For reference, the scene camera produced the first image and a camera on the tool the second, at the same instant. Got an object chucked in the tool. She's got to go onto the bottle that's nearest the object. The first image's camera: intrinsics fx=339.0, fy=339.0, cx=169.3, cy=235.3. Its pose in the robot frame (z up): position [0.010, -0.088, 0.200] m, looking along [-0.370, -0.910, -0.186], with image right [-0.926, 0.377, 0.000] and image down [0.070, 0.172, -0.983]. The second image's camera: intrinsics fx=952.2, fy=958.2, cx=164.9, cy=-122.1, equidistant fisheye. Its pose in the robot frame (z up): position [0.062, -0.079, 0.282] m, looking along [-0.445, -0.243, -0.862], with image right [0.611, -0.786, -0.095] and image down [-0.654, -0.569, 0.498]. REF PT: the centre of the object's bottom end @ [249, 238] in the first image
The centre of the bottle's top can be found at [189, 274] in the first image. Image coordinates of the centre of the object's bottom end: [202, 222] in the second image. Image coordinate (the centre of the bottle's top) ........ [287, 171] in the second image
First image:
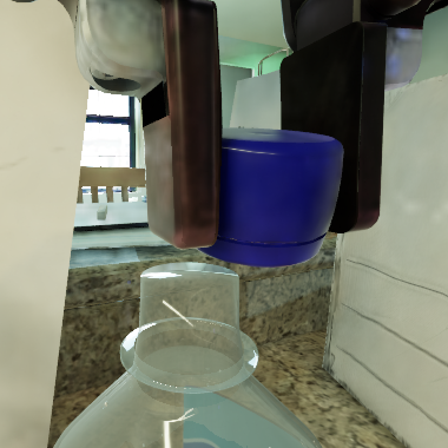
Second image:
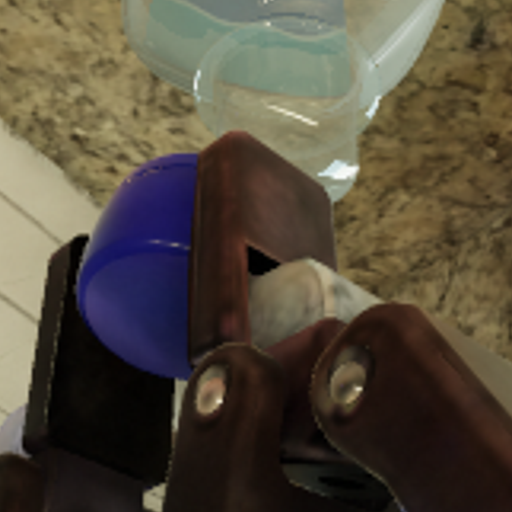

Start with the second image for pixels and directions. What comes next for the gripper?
Tilt the object's tail end 7° to the right and 10° away from the viewer, pivoting on its leading end. Shift the object 13 mm to the right and 2 mm toward the viewer. Then slide it straight on.
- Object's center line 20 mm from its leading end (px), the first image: [261, 143]
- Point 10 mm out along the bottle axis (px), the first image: [190, 232]
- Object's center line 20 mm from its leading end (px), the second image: [175, 311]
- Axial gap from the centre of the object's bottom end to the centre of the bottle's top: 10 mm
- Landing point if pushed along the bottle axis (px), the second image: [206, 177]
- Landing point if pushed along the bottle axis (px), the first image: [247, 280]
